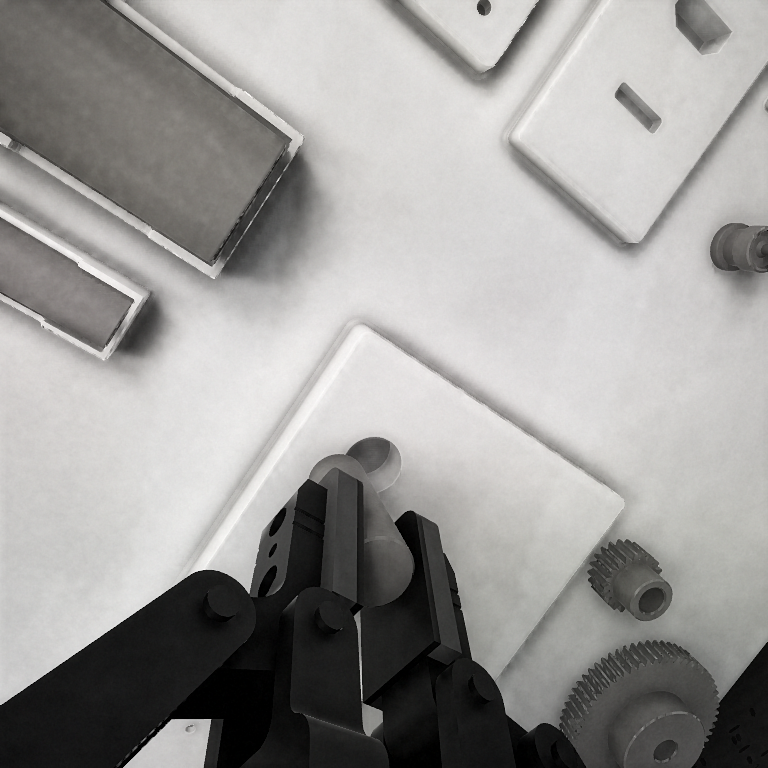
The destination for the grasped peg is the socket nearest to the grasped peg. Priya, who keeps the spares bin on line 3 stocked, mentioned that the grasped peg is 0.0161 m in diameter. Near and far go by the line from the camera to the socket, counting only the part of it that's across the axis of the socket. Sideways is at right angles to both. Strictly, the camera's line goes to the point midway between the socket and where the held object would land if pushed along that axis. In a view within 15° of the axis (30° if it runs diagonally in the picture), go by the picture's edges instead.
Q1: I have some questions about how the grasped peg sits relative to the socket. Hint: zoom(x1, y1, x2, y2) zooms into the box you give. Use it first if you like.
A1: zoom(220, 400, 420, 600)
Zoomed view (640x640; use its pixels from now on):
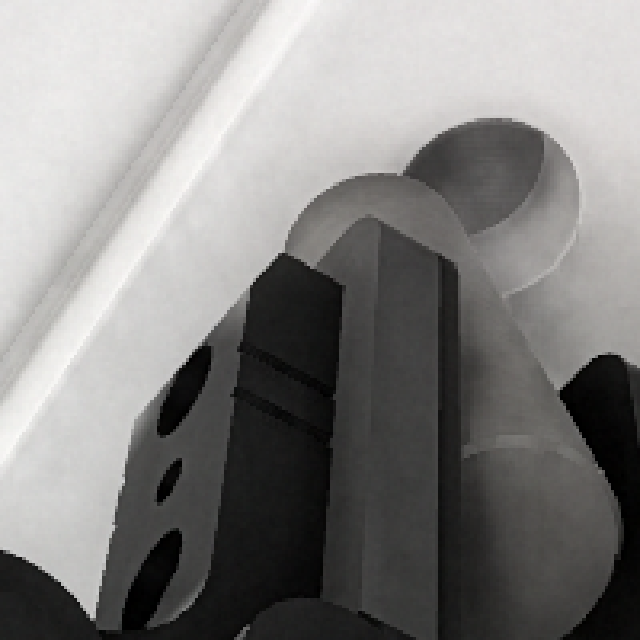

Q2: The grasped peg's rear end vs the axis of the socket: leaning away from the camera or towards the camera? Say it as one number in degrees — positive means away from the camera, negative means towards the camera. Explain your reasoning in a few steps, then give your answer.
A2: If it were straight, the grasped peg would be seen about 26° from end-on
It's seen about 25° from end-on
Its rear end leans 26 - 25 = 1° towards the camera, so its leading end points away from the camera
Final answer: -1

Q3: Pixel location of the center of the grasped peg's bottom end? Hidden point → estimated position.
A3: (373, 258)

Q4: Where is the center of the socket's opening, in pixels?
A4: (487, 210)

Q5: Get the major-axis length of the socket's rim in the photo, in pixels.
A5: 192

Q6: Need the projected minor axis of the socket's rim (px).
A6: 172

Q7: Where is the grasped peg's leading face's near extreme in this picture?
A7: (336, 181)

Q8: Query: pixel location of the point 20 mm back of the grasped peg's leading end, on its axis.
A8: (416, 357)

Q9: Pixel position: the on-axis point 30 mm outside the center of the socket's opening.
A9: (574, 367)

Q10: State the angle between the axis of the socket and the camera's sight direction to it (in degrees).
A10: 26

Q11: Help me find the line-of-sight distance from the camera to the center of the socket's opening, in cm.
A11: 17.4 cm

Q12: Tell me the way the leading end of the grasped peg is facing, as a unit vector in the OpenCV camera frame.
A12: [-0.24, -0.23, 0.94]

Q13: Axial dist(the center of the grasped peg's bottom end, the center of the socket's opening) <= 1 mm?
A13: yes

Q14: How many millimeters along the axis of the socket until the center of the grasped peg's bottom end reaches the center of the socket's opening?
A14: 0.5 mm

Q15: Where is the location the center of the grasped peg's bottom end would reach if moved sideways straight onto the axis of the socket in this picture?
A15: (489, 212)

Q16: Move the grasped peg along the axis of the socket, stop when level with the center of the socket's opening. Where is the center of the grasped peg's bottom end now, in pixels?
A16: (372, 256)

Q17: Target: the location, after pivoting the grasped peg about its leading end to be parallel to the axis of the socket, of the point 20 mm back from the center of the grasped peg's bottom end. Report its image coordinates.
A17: (414, 364)
